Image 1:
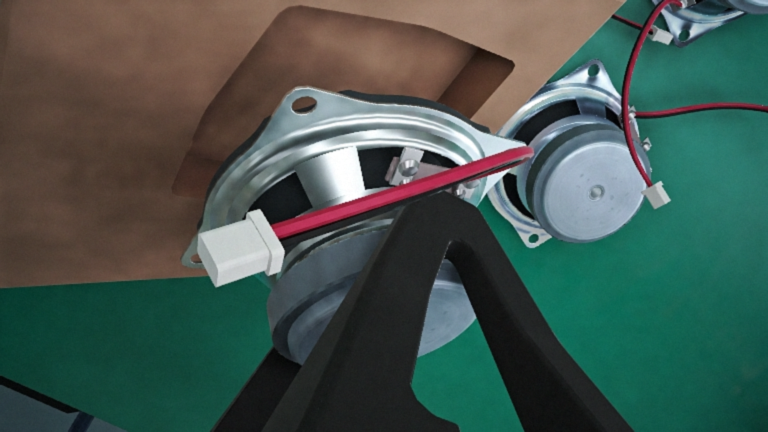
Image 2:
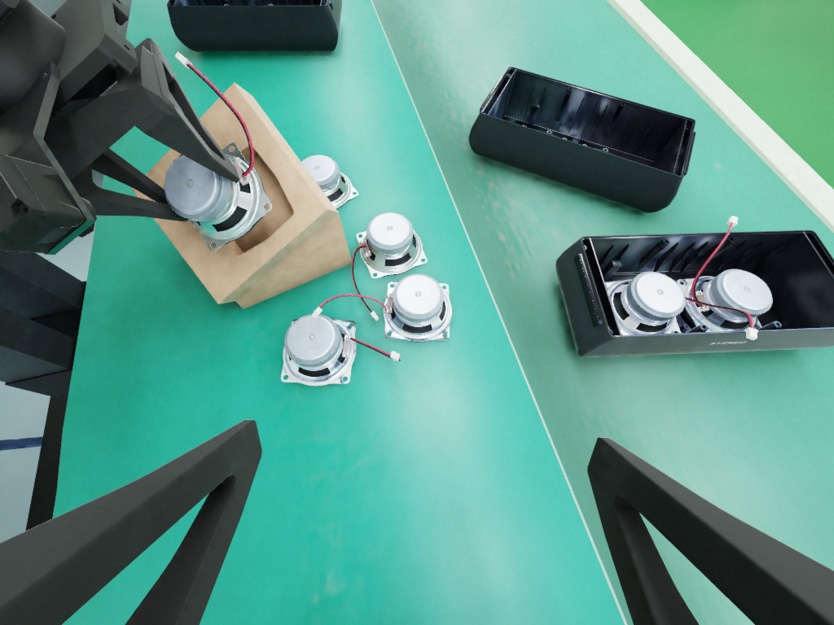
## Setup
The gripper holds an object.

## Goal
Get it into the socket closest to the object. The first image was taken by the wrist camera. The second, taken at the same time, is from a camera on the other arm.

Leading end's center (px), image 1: (350, 195)
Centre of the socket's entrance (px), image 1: (342, 129)
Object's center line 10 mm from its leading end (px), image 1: (359, 231)
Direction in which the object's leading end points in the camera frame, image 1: [-0.25, -0.82, 0.52]
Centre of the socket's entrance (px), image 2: (243, 202)
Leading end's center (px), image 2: (225, 198)
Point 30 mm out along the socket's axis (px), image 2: (218, 195)
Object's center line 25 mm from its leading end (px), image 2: (201, 188)
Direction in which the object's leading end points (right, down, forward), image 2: [0.17, -0.03, 0.99]
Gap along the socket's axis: 17.4 mm
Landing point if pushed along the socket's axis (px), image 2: (240, 202)
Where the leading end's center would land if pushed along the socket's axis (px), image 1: (329, 136)
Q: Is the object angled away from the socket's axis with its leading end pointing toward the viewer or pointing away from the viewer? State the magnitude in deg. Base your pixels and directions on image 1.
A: 6.3° away
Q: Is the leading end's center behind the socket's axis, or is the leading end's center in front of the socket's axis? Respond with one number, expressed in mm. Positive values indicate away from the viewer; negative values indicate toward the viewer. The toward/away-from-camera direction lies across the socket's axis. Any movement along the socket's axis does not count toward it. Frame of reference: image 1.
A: 0.9
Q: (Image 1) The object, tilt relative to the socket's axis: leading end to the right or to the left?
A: Right
